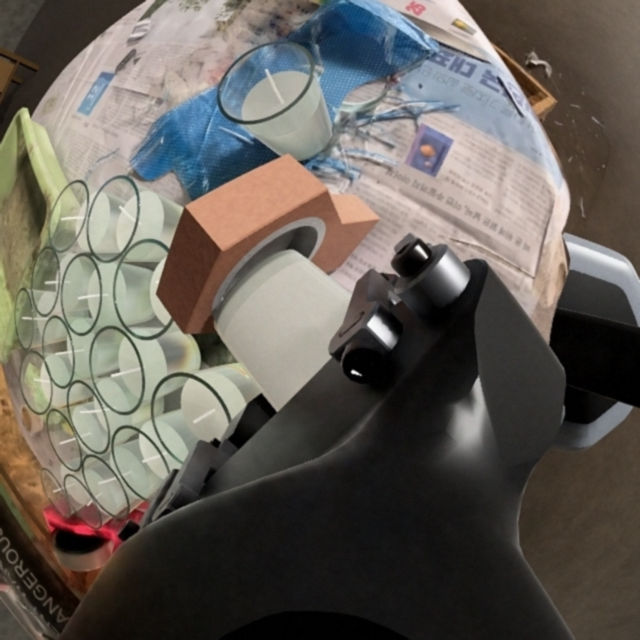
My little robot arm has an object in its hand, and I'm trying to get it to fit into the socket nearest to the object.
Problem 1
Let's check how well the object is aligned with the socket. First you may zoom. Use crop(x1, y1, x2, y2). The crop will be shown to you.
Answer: crop(130, 190, 350, 410)
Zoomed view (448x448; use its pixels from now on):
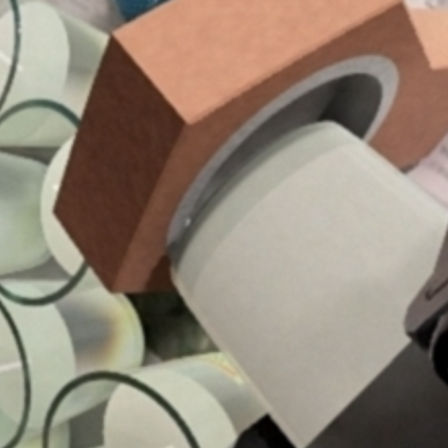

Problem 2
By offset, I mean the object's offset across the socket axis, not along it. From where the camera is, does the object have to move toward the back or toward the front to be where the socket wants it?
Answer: back

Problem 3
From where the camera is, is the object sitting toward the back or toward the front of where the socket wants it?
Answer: front

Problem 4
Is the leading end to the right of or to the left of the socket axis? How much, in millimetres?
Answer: 11 mm left

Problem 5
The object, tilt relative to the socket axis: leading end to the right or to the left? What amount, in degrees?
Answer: 2 degrees left

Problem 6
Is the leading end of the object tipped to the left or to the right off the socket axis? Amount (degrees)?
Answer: 2 degrees left

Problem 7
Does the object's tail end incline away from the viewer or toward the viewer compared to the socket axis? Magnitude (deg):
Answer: 1 degree away
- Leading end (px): (256, 203)
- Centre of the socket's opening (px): (288, 168)
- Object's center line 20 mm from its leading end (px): (313, 264)
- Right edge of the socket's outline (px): (382, 88)
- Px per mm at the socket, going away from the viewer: 1.4
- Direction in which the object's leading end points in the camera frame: [-0.69, -0.71, 0.12]
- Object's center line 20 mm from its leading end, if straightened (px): (311, 266)
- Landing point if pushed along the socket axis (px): (250, 196)
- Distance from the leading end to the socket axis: 11 mm
